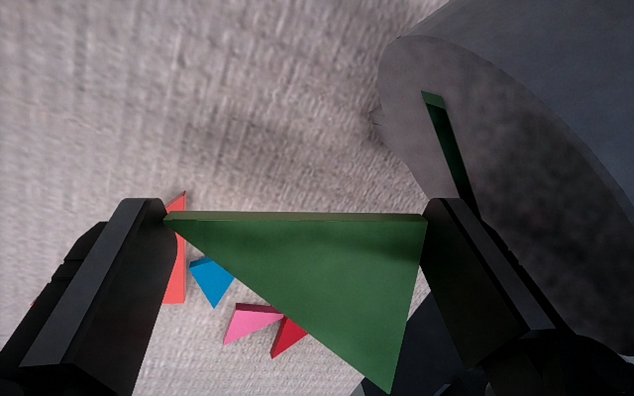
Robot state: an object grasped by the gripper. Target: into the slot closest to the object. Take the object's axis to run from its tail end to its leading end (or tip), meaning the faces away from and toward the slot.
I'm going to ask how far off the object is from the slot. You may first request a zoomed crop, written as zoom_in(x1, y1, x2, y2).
zoom_in(210, 30, 550, 370)
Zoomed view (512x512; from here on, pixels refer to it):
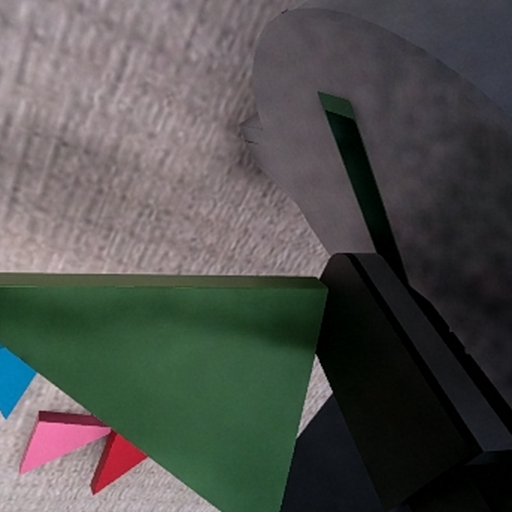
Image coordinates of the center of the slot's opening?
(384, 244)
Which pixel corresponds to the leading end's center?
(323, 282)
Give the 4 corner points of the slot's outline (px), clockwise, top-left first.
(324, 109), (354, 119), (428, 344), (402, 321)
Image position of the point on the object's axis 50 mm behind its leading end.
(135, 431)
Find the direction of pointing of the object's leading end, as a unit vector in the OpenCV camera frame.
[0.75, -0.65, -0.15]
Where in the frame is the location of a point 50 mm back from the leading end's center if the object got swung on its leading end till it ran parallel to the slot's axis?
(114, 410)
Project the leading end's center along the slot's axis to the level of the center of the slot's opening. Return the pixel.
(384, 245)
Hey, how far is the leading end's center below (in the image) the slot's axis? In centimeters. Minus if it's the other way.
+0.02
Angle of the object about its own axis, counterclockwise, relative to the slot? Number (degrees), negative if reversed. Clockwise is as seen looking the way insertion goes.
+10
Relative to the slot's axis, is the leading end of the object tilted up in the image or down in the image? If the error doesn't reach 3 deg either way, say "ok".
Up
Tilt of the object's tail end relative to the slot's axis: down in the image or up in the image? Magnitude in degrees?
Down, 7 deg
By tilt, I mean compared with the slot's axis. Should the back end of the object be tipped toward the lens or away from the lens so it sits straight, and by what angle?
Toward the lens, 4°
